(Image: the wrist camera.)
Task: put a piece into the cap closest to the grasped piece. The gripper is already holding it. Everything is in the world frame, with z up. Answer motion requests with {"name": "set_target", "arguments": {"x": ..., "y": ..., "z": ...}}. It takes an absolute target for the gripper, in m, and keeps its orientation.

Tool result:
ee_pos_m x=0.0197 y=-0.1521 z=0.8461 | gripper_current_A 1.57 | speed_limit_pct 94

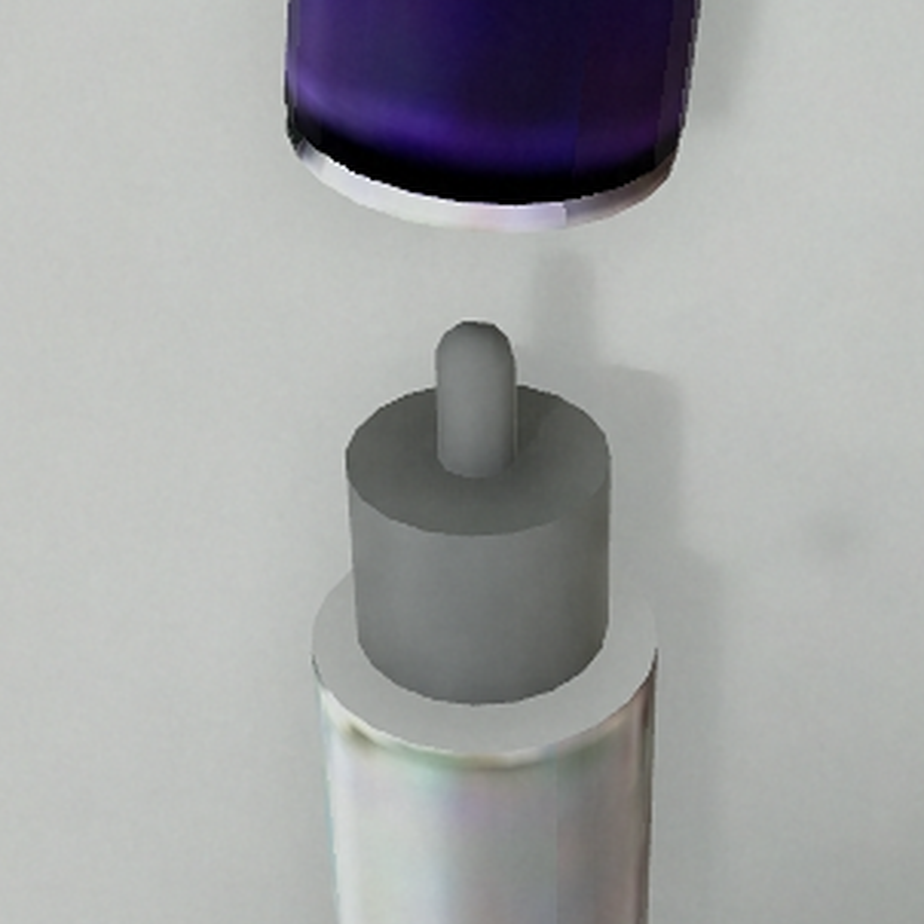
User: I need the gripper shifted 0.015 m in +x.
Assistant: {"name": "set_target", "arguments": {"x": 0.0347, "y": -0.1521, "z": 0.8461}}
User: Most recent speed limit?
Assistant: 94%
